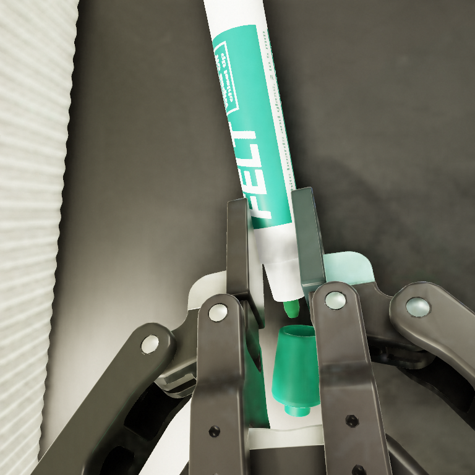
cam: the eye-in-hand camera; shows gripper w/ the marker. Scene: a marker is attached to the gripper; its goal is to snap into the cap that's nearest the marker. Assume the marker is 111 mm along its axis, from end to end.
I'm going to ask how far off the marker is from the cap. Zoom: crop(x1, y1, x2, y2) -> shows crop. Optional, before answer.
crop(170, 200, 360, 390)
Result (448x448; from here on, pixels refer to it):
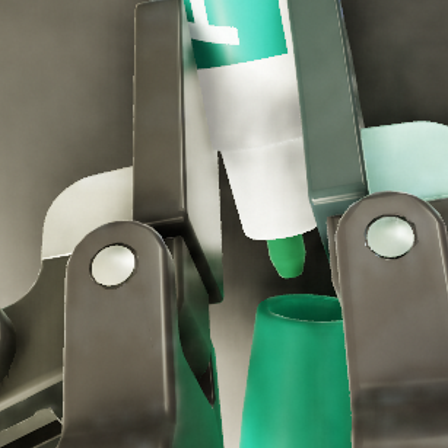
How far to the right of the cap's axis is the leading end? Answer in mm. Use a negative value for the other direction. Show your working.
Leading end at (291, 275), cap at (312, 308)
Gap along the axis ≈ 5.2 mm
Pushed straight in, it lands at (289, 310)
Its miss has a component of 22.2 px to the left
Scale that way ≈ 6.9 px/mm
Offset = 22.2 / 6.9 = 3.2 mm
So: -3.2
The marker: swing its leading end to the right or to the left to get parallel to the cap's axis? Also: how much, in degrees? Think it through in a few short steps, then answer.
Leading end at (291, 275)
30 mm back along its center line: (252, 74)
If it were straight, that would be at (302, 70)
The difference has a component of 49.2 px to the left
At about 7.02 px/mm, that's 49.2 / 7.02 = 7.0 mm
Its back end leans asin(7.0 / 30) = 13° that way, so its leading end points to the right
So: Left, 13°
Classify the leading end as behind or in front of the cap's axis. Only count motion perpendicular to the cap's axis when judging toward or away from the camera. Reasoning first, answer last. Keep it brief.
Leading end at (291, 275), cap at (312, 308)
Gap along the axis ≈ 5.2 mm
Pushed straight in, it lands at (289, 310)
Its miss has a component of 3.9 px toward the viewer
Scale that way ≈ 1.88 px/mm
Offset = 3.9 / 1.88 = 2.1 mm
So: In front
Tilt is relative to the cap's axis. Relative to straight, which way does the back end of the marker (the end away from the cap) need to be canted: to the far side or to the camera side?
Far side
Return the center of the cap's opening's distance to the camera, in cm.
15.5 cm
